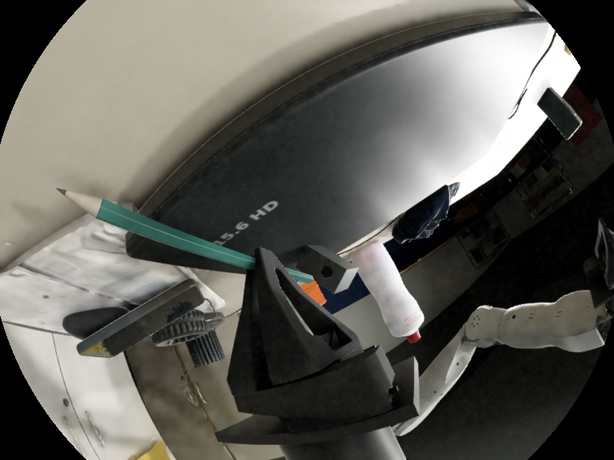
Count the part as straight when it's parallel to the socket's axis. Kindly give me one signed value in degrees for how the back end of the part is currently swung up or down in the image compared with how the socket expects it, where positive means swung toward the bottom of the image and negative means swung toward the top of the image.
-11°
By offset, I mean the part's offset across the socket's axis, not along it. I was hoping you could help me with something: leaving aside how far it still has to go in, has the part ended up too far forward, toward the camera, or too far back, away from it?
back
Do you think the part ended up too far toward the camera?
No
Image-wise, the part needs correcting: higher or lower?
Higher
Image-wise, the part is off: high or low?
Low
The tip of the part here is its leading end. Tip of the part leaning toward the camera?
No
